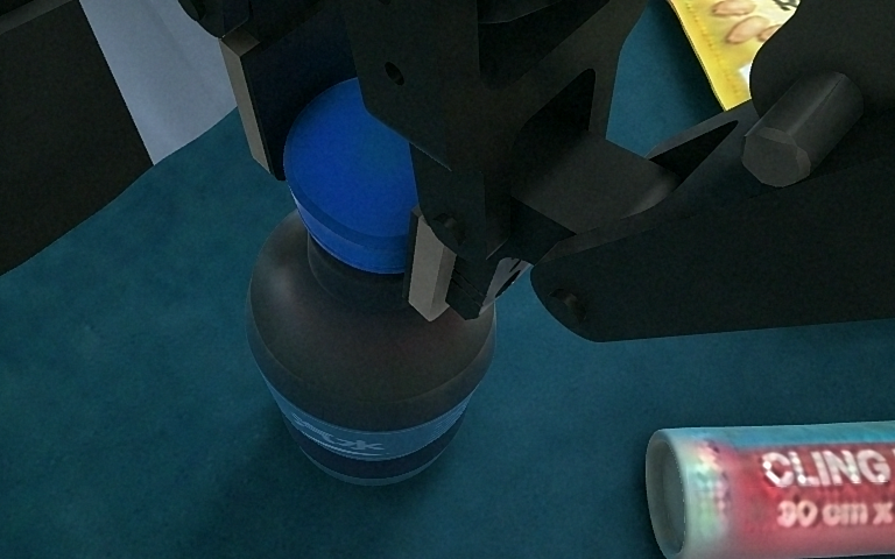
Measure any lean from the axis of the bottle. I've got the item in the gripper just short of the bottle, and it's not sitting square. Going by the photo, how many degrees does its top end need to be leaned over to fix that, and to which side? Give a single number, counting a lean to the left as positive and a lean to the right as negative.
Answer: -6°

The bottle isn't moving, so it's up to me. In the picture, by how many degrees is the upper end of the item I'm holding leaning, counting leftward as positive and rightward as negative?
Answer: 6°

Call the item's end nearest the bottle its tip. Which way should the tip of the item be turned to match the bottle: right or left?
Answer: Left

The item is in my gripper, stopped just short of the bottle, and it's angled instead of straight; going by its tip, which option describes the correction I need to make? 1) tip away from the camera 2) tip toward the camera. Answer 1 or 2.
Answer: 2

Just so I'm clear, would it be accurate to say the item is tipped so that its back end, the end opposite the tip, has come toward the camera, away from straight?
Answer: Yes

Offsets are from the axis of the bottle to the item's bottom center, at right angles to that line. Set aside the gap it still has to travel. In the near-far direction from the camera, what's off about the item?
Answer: It's too far from the camera.

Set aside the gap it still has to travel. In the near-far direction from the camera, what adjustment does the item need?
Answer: Move it nearer the camera.

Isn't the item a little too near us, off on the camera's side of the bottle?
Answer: No

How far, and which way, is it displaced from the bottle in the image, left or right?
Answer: 1.0 mm right
